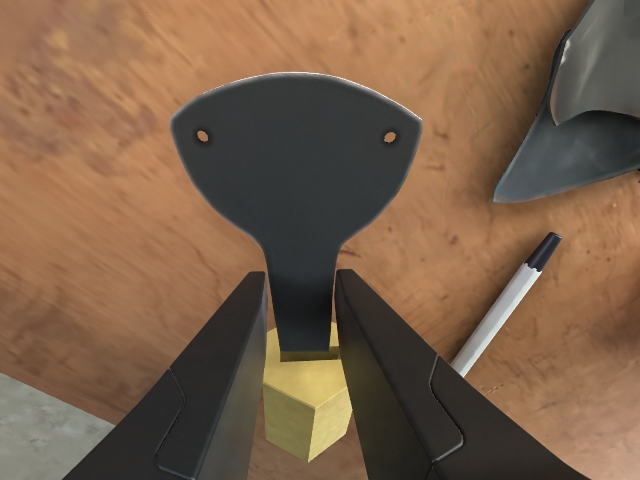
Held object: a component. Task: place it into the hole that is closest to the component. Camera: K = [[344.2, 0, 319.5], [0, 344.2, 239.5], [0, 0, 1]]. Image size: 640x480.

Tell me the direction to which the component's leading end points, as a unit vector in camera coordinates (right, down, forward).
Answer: [0.01, 0.85, 0.53]
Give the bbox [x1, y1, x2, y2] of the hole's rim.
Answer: [280, 346, 342, 362]
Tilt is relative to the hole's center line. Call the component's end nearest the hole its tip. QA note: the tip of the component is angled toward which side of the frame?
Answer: Right
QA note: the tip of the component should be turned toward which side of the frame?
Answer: Left
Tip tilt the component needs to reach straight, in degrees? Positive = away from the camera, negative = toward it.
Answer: +6.9°
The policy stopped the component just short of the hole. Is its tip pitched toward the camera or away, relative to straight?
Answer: Its tip is pitched toward the camera.
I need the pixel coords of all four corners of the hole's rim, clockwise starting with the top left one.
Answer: (280,348), (340,346), (342,359), (280,362)
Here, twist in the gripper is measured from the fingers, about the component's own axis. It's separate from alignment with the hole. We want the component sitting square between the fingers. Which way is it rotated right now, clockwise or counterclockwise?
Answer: Right now it's rotated clockwise, by 5.5°.
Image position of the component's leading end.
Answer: (304,350)
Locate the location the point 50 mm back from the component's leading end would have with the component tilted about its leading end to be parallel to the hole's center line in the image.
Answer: (315,207)
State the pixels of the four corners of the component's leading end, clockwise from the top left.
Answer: (280,348), (329,348), (329,351), (280,351)
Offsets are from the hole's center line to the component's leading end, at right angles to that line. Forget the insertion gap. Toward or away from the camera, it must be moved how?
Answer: Away from the camera
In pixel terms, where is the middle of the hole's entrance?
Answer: (310,353)
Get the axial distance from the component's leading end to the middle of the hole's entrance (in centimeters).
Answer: 0.9 cm
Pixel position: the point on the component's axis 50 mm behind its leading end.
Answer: (297,192)
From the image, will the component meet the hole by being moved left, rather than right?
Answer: No
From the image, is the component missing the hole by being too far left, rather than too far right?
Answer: Yes
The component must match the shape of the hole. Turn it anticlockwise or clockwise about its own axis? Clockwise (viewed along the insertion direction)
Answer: anticlockwise
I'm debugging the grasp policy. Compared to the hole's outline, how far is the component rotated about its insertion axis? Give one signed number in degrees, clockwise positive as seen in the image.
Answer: 6.5°
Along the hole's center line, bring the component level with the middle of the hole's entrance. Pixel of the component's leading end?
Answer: (303,367)
